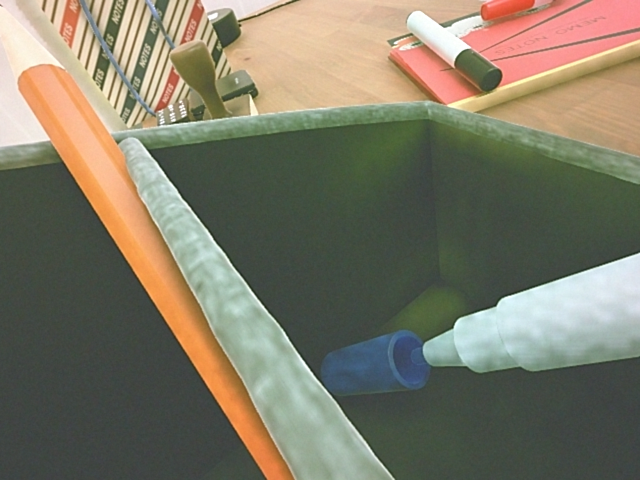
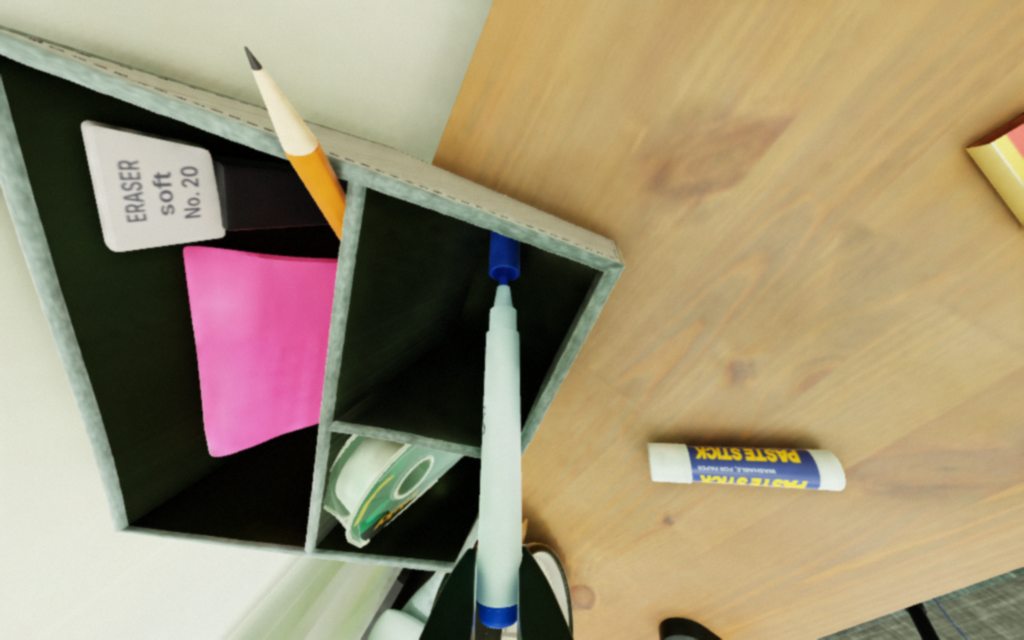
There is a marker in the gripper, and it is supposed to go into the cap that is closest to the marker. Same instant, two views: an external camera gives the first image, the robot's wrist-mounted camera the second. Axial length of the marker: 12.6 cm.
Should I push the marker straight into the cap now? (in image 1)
Yes. It's lined up and straight, so guide it straight in.
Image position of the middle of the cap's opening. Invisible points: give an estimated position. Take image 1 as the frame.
(410, 358)
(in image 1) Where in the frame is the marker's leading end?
(414, 357)
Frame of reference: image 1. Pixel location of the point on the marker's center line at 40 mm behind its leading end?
(578, 319)
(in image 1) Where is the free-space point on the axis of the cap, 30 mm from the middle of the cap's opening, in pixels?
(517, 337)
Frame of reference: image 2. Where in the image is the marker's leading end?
(503, 277)
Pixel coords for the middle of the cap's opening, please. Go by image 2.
(504, 273)
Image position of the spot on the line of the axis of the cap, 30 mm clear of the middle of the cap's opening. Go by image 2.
(502, 332)
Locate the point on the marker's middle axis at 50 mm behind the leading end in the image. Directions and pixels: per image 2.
(502, 381)
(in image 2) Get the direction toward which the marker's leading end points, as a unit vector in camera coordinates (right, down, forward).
[0.00, -0.91, 0.40]
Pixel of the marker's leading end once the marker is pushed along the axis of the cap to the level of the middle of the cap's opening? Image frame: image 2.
(503, 273)
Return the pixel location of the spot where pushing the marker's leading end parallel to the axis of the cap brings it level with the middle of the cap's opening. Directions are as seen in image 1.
(409, 358)
